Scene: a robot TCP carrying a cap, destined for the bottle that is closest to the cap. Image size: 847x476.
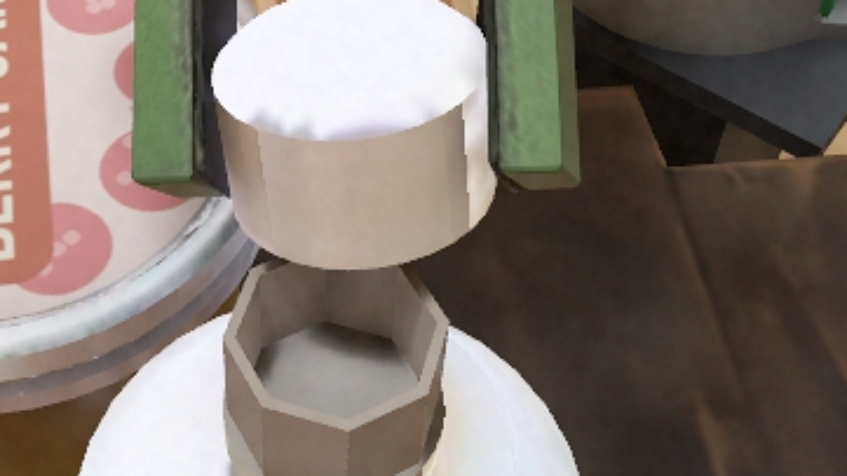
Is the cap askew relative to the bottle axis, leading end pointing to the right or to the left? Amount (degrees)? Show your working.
Leading end at (363, 186)
20 mm back along its center line: (348, 50)
If it were straight, that would be at (368, 80)
The difference has a component of 22.3 px to the left
At about 8.57 px/mm, that's 22.3 / 8.57 = 2.6 mm
Its rear end leans asin(2.6 / 20) = 7° that way, so its leading end points to the right
Final answer: right, 7°
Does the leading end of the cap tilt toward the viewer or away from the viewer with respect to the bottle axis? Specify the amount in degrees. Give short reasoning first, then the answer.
Leading end at (363, 186)
20 mm back along its center line: (348, 50)
If it were straight, that would be at (368, 80)
The difference has a component of 34.9 px away from the viewer
At about 6.37 px/mm, that's 34.9 / 6.37 = 5.5 mm
Its rear end leans asin(5.5 / 20) = 16° that way, so its leading end points toward the viewer
Final answer: toward, 16°
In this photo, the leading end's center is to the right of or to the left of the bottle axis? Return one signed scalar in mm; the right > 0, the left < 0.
2.4
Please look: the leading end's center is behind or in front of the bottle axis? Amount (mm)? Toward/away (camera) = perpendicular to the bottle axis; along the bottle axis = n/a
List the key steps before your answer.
Leading end at (363, 186), bottle at (336, 329)
Gap along the axis ≈ 6.5 mm
Pushed straight on, it lands at (361, 217)
Its miss has a component of 113.4 px away from the viewer
Scale that way ≈ 6.61 px/mm
Offset = 113.4 / 6.61 = 17.2 mm
Final answer: behind, 17.2 mm
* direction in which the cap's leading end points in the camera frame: [0.12, 0.82, 0.55]
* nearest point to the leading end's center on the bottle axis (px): (337, 300)
